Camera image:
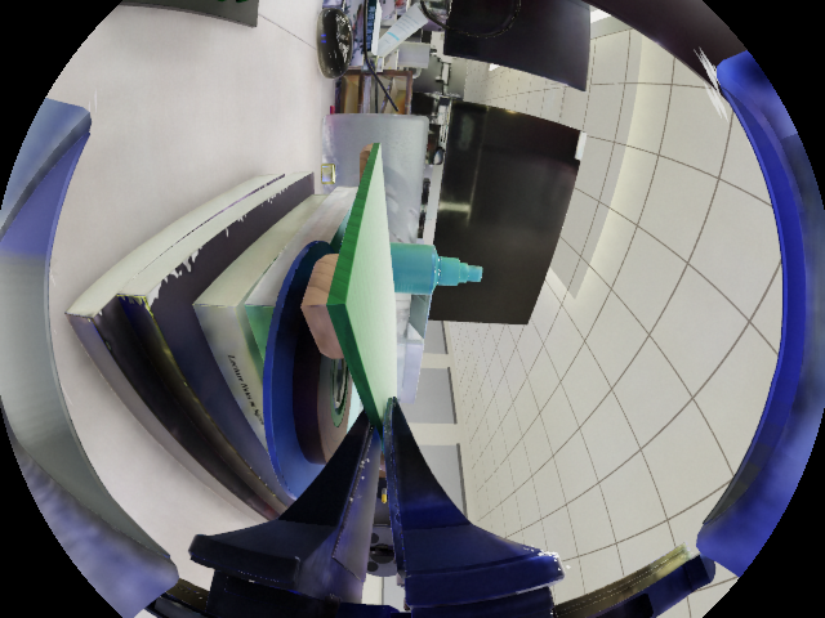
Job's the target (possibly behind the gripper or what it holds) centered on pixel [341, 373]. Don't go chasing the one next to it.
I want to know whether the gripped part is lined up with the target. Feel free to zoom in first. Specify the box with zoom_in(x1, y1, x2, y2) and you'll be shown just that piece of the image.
zoom_in(180, 70, 670, 560)
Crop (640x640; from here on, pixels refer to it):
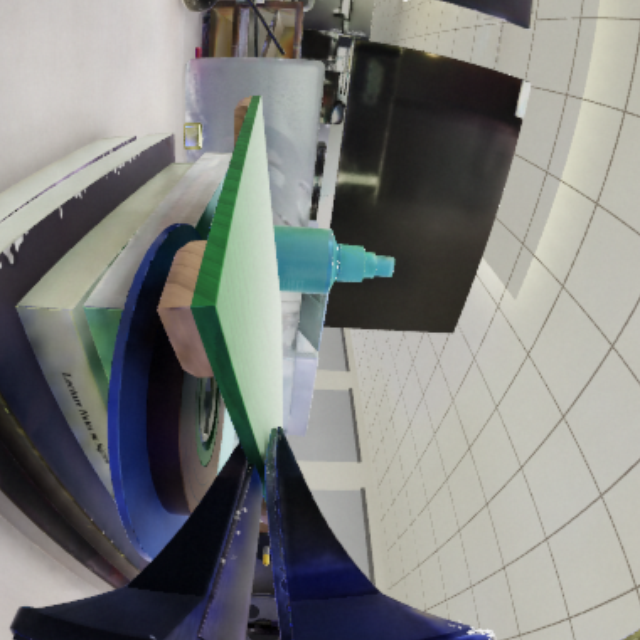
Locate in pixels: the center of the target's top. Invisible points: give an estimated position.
[210, 396]
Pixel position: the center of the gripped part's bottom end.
[243, 310]
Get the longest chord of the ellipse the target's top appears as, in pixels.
244 px
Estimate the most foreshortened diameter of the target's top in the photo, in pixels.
44 px
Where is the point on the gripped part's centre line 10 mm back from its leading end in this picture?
[269, 309]
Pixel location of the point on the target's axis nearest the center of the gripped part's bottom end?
[238, 398]
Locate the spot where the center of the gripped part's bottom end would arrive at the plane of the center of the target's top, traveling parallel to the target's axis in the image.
[214, 309]
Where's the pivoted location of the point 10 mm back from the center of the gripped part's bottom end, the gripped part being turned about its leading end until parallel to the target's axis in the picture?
[269, 312]
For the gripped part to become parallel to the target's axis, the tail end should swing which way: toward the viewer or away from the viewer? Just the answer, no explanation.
away
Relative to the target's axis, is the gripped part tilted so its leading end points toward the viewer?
no
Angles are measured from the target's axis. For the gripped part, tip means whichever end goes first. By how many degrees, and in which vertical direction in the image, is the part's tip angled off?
6° down
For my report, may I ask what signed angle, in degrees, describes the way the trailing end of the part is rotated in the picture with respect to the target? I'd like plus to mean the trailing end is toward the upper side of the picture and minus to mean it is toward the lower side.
+6°
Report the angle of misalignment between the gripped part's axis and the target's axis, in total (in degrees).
7 deg
